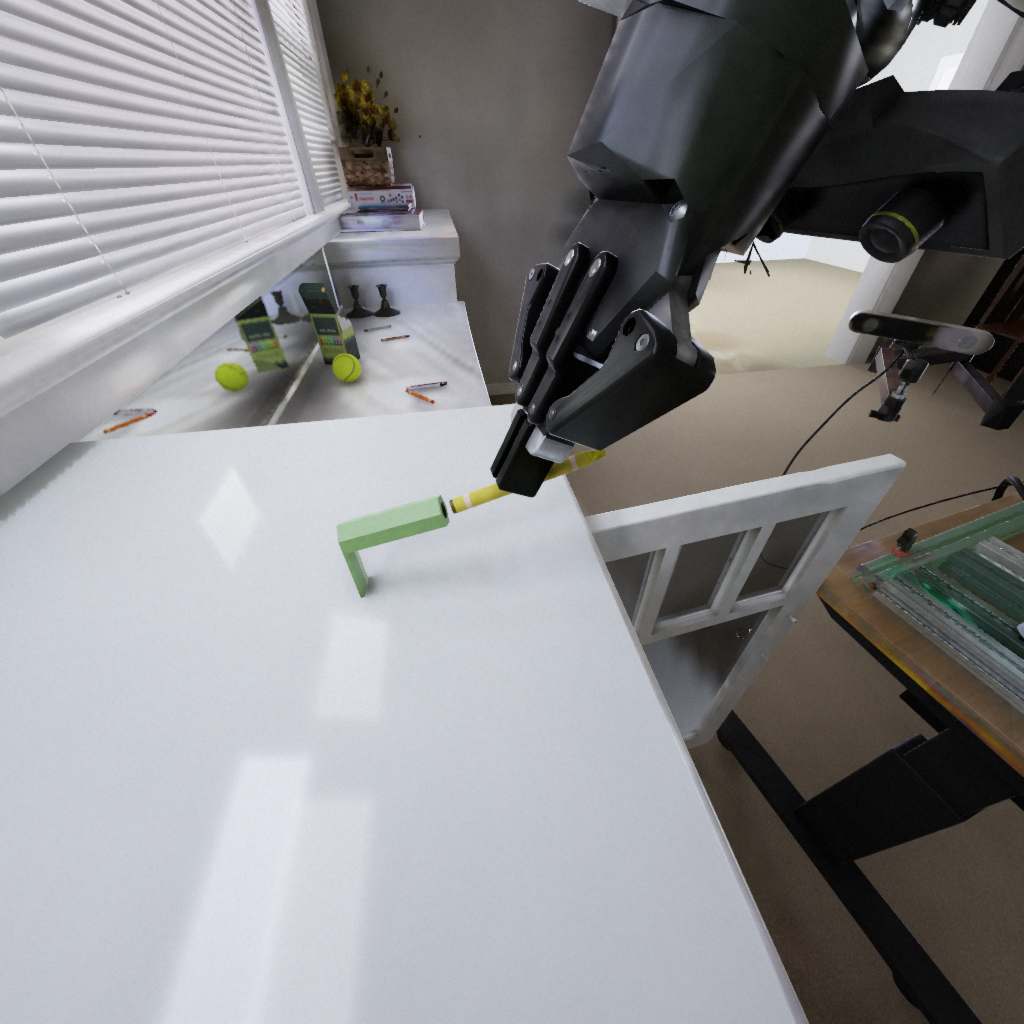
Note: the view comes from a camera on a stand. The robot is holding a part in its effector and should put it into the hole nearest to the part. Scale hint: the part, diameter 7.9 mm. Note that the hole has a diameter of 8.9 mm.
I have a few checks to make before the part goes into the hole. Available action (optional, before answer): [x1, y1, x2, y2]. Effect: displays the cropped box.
[420, 440, 520, 540]
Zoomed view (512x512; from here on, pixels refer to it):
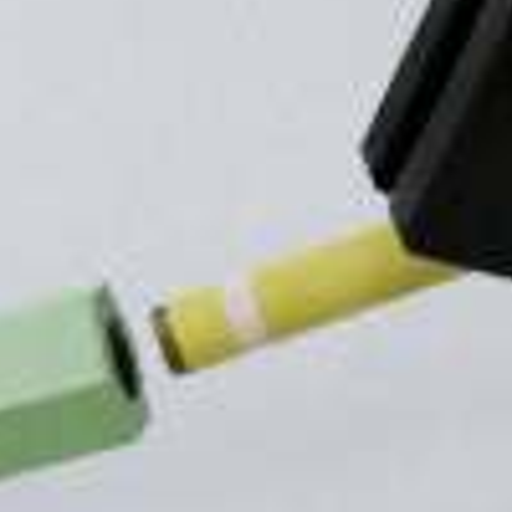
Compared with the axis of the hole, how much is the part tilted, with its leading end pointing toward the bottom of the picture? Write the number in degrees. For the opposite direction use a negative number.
5
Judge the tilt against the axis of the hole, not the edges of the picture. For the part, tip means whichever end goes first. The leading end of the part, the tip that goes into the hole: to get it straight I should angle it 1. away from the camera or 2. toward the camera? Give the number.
1
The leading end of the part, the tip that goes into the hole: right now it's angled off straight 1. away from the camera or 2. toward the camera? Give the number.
2
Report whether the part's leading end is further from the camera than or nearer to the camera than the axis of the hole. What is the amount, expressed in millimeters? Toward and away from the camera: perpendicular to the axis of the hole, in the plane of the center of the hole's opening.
Can't tell exactly from this view: probably between 3 mm nearer and 8 mm further. A closer look or another angle would help.
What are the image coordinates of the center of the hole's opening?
(122, 359)
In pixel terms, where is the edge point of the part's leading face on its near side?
(157, 345)
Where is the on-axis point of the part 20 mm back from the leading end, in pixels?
(346, 277)
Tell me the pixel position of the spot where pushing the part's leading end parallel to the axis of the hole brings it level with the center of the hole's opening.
(121, 355)
